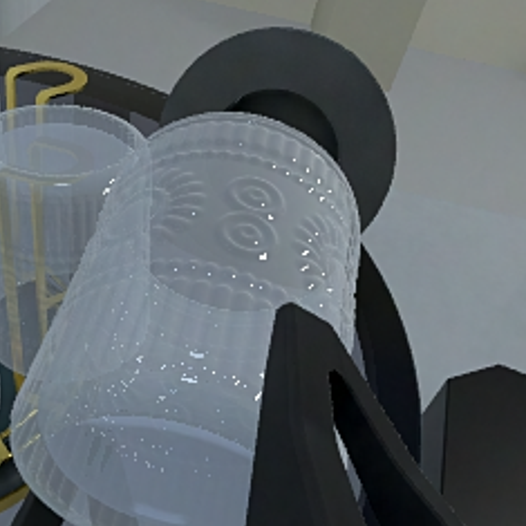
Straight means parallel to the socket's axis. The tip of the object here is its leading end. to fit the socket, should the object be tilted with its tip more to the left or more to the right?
right
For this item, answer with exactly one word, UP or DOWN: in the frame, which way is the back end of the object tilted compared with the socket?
DOWN
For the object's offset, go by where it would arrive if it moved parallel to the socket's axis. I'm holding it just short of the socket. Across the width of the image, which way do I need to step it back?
To the left.
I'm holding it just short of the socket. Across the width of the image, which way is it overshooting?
To the right.
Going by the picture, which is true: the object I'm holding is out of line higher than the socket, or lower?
higher
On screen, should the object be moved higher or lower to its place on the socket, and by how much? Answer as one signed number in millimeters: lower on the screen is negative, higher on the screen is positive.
-11.7 mm
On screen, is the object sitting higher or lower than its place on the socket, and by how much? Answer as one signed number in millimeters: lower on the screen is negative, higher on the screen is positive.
+11.7 mm
